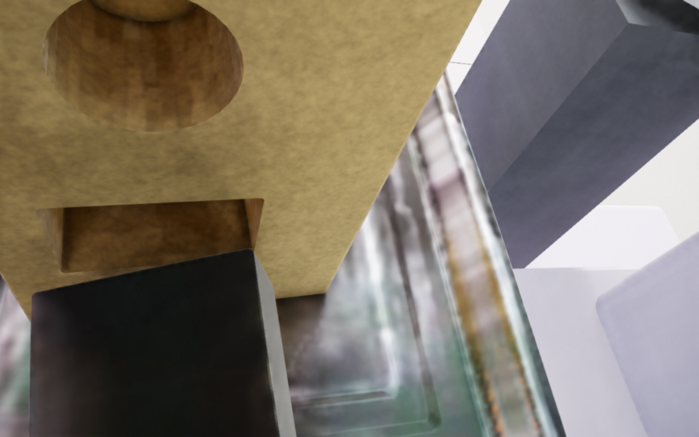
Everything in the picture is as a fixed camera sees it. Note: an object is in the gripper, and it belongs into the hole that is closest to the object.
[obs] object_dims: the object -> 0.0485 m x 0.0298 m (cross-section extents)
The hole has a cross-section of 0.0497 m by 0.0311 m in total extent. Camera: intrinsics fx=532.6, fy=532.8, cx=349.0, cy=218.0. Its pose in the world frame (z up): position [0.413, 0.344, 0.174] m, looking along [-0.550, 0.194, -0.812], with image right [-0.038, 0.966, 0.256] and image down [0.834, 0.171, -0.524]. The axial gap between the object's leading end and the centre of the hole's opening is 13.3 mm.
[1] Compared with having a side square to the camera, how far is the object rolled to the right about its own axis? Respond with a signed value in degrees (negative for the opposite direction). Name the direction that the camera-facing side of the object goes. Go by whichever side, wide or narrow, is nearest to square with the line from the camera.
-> -17
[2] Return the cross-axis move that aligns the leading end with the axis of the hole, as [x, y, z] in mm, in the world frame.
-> [0.1, -0.5, 1.7]
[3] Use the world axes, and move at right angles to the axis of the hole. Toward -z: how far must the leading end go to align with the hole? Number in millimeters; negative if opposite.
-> -1.7
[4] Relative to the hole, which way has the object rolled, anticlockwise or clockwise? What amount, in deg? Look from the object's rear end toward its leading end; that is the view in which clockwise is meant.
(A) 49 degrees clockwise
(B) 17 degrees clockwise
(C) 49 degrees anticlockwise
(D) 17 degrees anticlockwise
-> D
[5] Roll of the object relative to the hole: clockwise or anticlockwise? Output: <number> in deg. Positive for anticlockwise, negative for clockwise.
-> +17
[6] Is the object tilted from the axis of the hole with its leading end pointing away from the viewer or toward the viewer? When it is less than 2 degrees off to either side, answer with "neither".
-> Toward
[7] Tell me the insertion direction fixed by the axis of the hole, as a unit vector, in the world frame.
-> [-0.96, -0.27, 0.00]
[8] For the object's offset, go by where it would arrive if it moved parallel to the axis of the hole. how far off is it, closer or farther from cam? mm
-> farther, 1.7 mm
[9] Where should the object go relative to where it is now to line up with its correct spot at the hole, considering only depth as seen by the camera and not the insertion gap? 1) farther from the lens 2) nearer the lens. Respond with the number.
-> 2
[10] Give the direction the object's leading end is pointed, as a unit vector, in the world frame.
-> [-0.96, -0.28, 0.07]
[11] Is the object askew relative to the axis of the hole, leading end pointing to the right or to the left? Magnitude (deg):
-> 1 degree left
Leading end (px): (165,287)
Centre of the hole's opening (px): (160,236)
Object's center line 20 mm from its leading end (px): (172,370)
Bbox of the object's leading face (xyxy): [29, 243, 273, 324]
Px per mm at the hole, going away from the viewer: 2.0
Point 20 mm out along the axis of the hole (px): (165,311)
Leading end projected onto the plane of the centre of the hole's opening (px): (162,240)
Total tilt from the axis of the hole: 4 degrees
